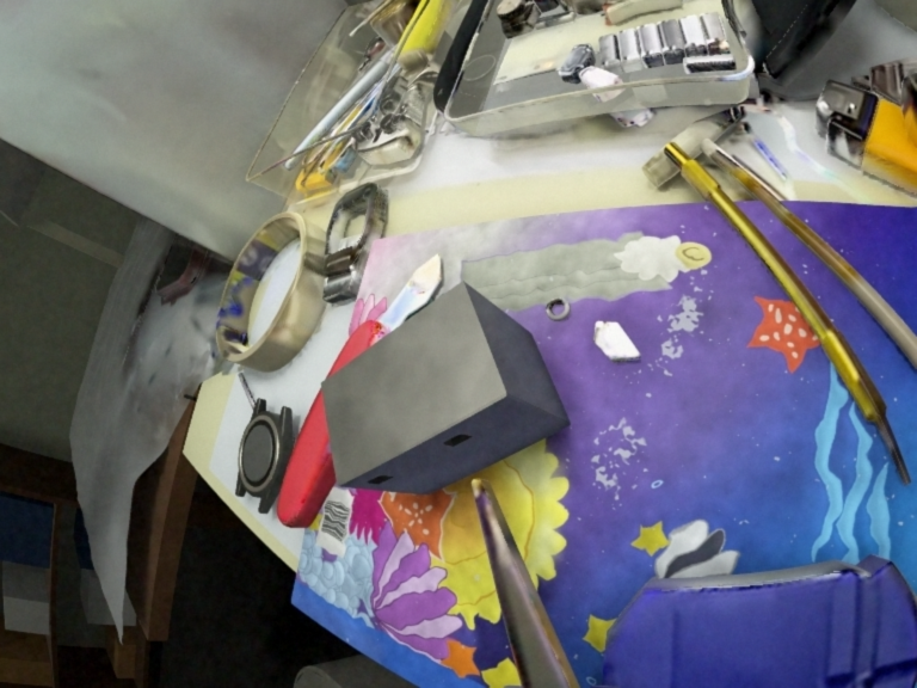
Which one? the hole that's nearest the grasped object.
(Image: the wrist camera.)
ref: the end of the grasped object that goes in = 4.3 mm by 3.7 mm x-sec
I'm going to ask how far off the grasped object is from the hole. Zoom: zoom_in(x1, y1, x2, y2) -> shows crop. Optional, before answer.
zoom_in(320, 370, 560, 610)
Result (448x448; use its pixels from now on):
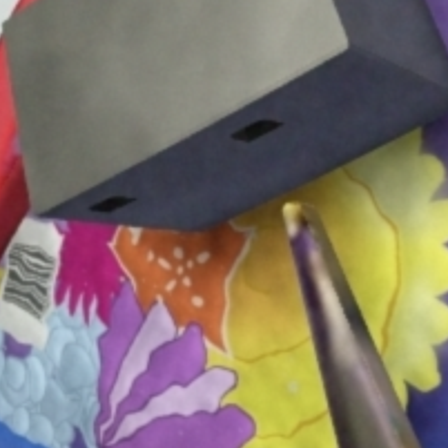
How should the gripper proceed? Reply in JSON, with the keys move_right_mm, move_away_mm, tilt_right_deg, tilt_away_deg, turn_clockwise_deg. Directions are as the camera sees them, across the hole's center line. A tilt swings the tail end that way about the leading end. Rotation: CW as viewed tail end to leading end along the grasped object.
{"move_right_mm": -1.8, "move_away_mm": 4.6, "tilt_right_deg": -1, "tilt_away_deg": 11, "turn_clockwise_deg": 2}
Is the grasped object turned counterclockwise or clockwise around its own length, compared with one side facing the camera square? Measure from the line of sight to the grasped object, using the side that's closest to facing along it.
counterclockwise
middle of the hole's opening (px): [255, 130]
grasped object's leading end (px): [295, 203]
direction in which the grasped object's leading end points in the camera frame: [-0.27, -0.69, 0.67]
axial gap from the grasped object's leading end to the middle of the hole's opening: 11 mm
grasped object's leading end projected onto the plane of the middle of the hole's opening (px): [266, 112]
